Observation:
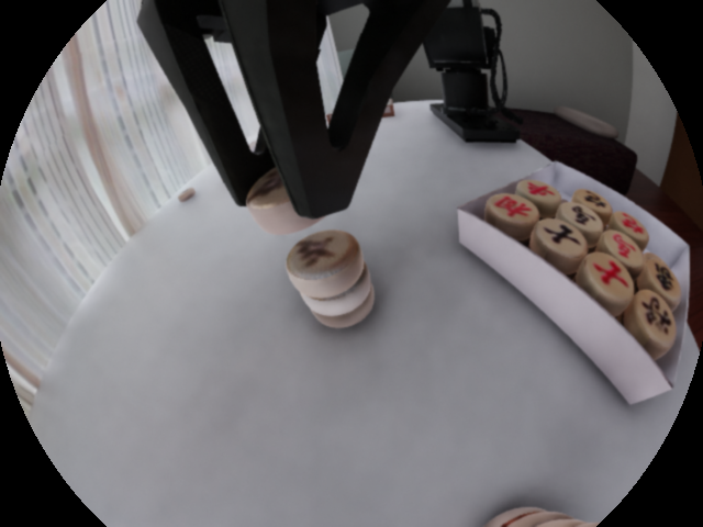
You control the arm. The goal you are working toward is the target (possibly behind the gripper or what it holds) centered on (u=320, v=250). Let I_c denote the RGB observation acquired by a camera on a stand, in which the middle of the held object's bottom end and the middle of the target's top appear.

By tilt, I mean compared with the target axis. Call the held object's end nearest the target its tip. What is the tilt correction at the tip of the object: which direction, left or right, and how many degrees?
Left, 7°

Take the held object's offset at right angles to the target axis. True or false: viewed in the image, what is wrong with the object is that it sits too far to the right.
False

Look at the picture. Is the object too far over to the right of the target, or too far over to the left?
left

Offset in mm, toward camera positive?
1.5 mm

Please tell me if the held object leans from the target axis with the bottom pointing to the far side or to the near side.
far side

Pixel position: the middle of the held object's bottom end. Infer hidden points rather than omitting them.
[301, 205]

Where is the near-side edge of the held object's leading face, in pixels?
[310, 230]

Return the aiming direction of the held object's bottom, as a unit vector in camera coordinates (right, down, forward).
[0.28, 0.62, 0.73]

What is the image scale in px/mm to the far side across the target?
1.8

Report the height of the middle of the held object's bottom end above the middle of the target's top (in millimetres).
18.9
